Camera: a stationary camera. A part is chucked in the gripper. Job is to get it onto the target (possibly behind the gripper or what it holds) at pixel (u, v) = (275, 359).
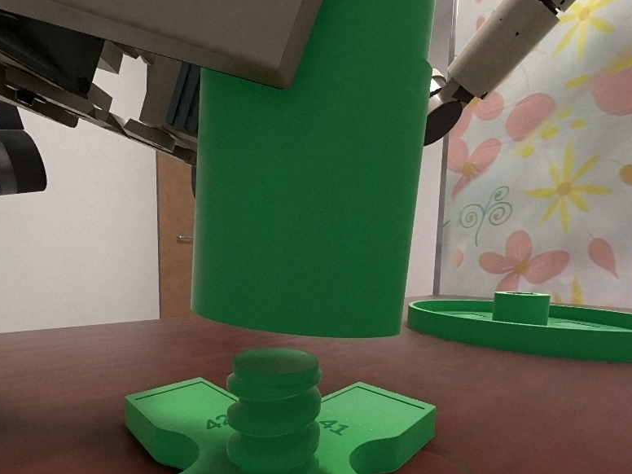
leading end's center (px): (299, 311)
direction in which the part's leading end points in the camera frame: [-0.07, 0.99, 0.12]
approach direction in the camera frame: [-0.02, 0.99, 0.10]
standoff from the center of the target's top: 14 mm
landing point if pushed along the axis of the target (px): (297, 379)
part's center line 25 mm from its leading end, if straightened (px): (302, 181)
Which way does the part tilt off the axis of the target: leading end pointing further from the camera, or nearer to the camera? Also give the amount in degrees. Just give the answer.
1° further
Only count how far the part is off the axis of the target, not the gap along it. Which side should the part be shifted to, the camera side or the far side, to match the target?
The far side, 14 mm.
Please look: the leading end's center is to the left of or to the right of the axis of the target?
right
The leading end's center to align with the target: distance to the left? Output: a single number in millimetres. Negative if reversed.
5
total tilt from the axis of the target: 4°
